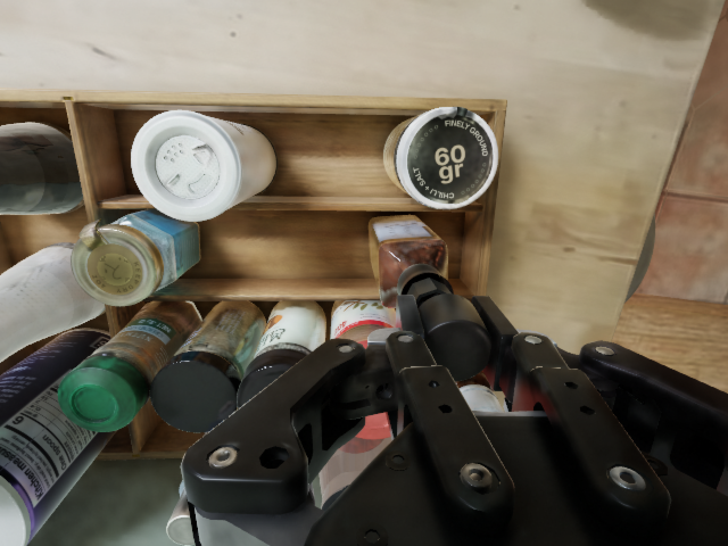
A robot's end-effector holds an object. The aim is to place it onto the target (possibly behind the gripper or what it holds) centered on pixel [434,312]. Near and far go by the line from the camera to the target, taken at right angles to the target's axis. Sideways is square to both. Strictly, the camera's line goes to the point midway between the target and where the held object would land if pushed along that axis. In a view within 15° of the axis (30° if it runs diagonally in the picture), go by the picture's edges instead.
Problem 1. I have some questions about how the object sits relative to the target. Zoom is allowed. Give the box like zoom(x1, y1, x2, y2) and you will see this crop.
zoom(380, 250, 510, 380)
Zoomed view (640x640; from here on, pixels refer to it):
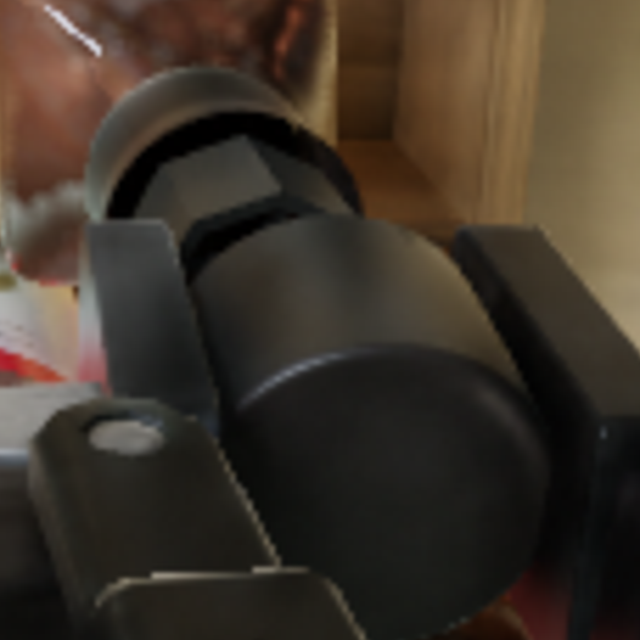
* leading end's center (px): (322, 356)
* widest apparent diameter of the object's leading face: 325 px
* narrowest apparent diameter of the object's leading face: 270 px
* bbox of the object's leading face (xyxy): [161, 214, 484, 487]
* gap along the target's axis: 15.5 mm
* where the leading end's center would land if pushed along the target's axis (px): (278, 283)
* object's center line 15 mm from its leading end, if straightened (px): (372, 440)

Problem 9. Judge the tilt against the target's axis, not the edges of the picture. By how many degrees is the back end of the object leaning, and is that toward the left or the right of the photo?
7°, toward the left.

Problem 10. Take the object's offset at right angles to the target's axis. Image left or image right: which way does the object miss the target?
Image right

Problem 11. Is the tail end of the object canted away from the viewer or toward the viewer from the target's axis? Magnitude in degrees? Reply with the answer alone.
5° away
